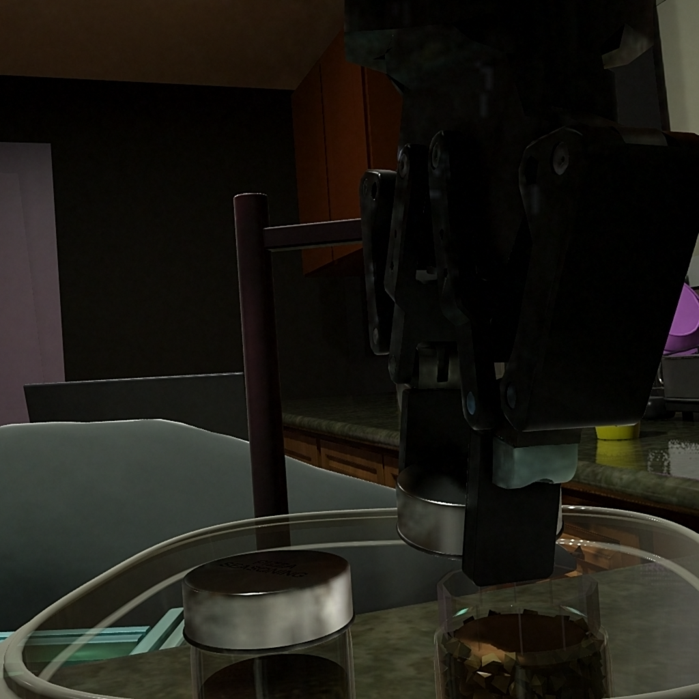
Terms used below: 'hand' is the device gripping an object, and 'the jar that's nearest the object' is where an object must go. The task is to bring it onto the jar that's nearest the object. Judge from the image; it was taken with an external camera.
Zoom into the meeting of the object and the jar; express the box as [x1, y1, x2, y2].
[310, 369, 640, 699]
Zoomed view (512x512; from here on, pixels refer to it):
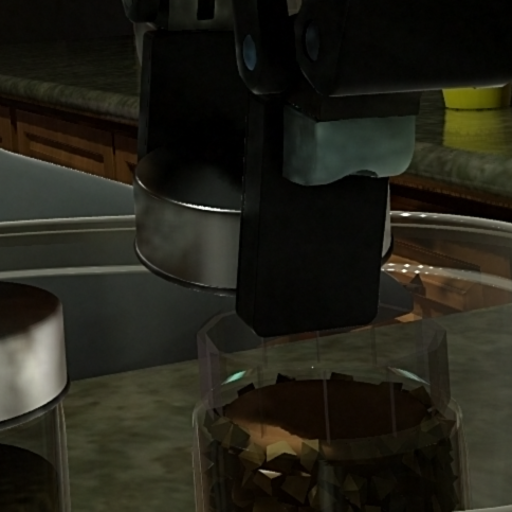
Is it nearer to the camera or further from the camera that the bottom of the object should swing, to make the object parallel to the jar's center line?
Nearer
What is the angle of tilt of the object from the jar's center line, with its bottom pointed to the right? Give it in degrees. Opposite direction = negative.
-1
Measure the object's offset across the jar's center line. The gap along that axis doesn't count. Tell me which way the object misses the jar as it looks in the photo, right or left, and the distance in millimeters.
Left, 8.2 millimeters
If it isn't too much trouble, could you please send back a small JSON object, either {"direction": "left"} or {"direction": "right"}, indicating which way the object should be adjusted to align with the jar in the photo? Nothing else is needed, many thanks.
{"direction": "right"}
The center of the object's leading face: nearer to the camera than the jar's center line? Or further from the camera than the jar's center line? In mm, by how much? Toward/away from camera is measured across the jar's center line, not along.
Further, 22.9 mm
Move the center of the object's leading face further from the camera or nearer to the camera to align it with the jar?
Nearer
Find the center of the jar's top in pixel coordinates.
(318, 330)
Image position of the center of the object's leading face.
(262, 243)
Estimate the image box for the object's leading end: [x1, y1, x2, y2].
[134, 196, 394, 301]
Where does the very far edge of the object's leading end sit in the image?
(261, 196)
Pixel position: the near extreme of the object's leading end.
(262, 302)
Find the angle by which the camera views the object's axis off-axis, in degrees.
67 deg
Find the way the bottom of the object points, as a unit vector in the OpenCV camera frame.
[0.08, 0.98, 0.18]
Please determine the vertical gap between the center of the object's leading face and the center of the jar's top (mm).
8.7 mm
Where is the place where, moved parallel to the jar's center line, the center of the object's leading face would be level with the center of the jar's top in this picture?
(265, 293)
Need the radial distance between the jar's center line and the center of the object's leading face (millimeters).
24.3 mm
